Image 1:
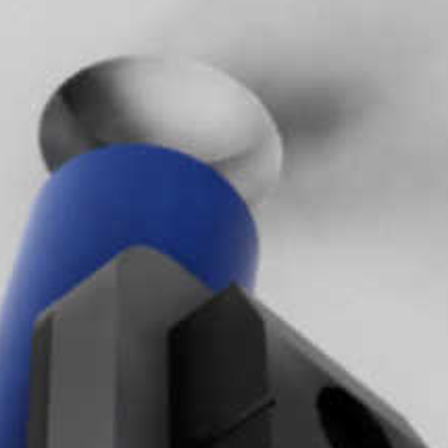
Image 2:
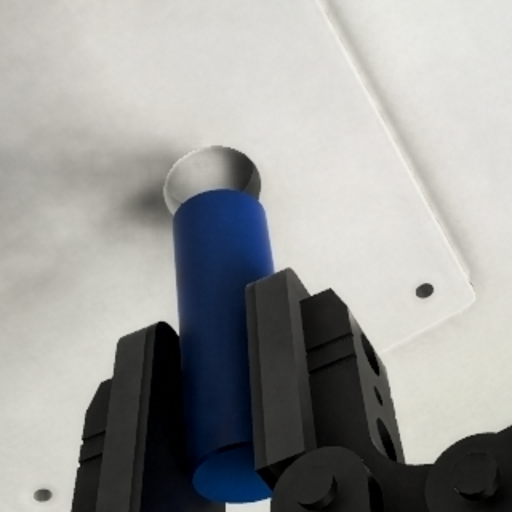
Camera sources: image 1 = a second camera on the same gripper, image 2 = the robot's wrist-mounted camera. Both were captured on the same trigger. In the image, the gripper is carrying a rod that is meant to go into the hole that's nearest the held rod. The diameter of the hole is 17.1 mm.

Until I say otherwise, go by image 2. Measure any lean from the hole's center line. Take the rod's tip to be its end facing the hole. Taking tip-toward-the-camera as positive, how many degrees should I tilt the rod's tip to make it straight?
-12 degrees
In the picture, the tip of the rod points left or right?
right
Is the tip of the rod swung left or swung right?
It's swung right.
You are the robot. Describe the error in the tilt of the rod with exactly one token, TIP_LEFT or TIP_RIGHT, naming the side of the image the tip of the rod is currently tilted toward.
TIP_RIGHT
